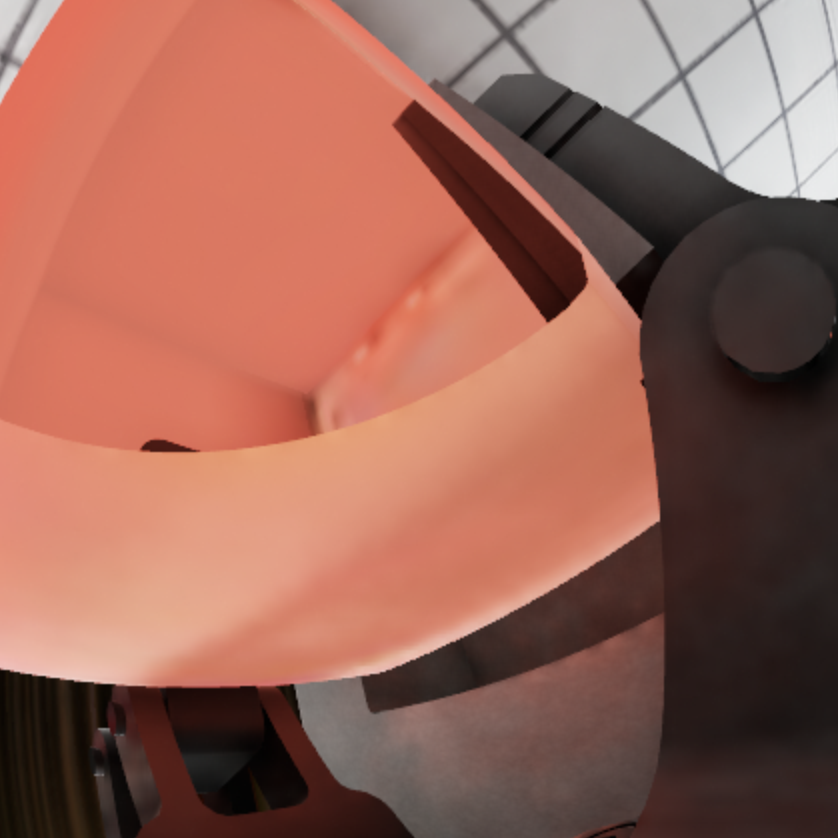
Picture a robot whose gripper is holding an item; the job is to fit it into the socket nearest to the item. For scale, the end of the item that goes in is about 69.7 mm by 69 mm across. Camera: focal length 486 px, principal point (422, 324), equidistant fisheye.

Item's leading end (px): (453, 423)
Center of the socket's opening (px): (457, 480)
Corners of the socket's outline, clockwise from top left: (313, 424), (533, 228), (748, 565), (369, 714)
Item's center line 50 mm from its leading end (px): (186, 318)
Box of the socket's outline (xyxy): [313, 228, 748, 714]
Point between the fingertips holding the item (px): (295, 344)
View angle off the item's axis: 41 degrees
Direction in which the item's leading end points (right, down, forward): [0.66, 0.37, 0.65]
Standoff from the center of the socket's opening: 2.1 mm
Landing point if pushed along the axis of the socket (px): (460, 426)
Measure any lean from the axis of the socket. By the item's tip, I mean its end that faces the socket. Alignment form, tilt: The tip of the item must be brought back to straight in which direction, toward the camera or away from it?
The tip must be brought back 2° toward the camera.
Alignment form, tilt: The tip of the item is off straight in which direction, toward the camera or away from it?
The tip is off straight by 2° away from the camera.
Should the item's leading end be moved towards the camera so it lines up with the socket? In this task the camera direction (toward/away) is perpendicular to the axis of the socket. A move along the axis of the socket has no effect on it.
Yes
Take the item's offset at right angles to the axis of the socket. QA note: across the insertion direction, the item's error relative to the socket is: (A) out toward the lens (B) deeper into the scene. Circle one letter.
B
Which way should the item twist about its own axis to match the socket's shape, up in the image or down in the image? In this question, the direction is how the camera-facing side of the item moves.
Down
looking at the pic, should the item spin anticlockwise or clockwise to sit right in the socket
clockwise
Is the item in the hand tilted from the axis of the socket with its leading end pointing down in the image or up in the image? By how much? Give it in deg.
Up, 1 degree
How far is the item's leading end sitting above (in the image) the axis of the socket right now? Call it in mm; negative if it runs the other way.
9.4
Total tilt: 2 degrees
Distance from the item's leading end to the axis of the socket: 9.9 mm
